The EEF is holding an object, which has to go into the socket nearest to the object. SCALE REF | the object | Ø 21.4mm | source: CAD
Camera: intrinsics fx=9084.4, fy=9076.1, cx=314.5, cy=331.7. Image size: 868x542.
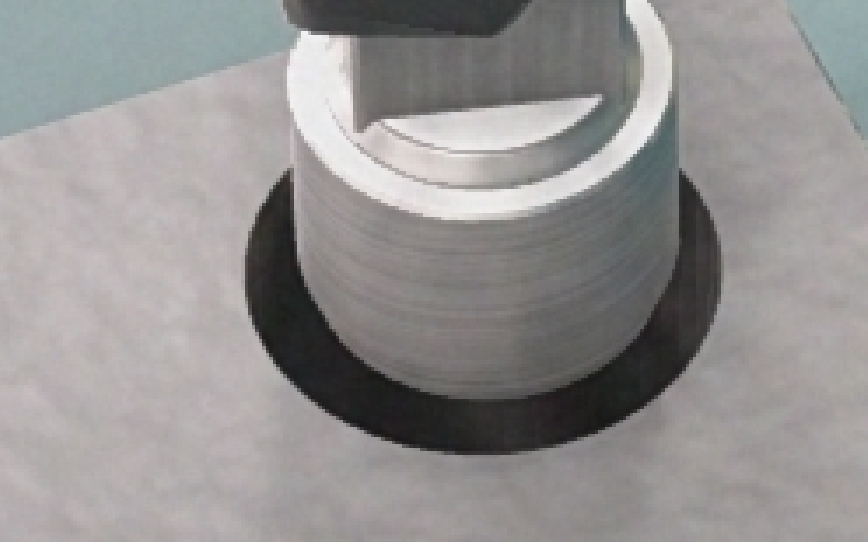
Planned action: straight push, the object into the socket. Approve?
Yes. It's lined up and straight, so slide it straight in.
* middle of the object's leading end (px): [489, 270]
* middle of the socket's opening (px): [483, 270]
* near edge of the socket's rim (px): [486, 455]
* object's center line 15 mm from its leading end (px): [483, 90]
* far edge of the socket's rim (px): [480, 90]
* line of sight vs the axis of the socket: 40°
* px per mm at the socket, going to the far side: 13.5
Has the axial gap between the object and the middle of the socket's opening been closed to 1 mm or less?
yes
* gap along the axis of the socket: 0.3 mm
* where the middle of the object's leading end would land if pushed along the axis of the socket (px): [489, 273]
